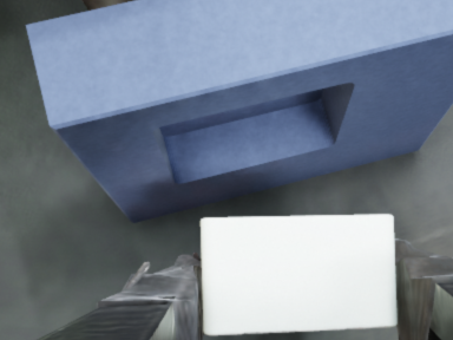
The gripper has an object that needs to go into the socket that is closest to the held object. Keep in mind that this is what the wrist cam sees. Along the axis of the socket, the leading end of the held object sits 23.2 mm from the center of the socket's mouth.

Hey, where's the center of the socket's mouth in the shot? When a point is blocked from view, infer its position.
(255, 138)
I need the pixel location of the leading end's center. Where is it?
(289, 223)
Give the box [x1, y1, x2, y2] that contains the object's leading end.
[199, 213, 397, 231]
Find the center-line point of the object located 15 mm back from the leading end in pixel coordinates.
(291, 294)
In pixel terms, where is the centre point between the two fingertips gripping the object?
(292, 261)
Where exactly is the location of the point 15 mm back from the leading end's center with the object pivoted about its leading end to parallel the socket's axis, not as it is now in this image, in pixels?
(308, 291)
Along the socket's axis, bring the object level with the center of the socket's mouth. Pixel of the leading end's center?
(260, 121)
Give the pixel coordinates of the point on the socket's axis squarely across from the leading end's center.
(282, 234)
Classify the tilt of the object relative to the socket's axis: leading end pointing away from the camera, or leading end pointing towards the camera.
Towards
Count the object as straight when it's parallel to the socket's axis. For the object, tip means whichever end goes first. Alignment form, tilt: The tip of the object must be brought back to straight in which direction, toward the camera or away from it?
The tip must be brought back 6° away from the camera.
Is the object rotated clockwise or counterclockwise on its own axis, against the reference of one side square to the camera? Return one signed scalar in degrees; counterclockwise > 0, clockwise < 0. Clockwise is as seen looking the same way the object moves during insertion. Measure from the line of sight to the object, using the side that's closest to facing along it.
-7
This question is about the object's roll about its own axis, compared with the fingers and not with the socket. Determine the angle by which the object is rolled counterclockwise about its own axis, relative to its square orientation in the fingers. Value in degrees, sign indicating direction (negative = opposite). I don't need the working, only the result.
-4
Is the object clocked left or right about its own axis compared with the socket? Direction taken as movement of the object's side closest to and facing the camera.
Right
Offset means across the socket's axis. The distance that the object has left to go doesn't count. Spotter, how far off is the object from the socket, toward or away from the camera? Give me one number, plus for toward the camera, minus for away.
+10.4 mm
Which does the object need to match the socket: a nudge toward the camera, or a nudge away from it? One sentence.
It needs a nudge away from the camera.
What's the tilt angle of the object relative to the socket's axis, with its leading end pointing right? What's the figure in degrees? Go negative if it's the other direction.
14
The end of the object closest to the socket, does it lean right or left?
It leans right.
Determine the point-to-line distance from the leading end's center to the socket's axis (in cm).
1.06
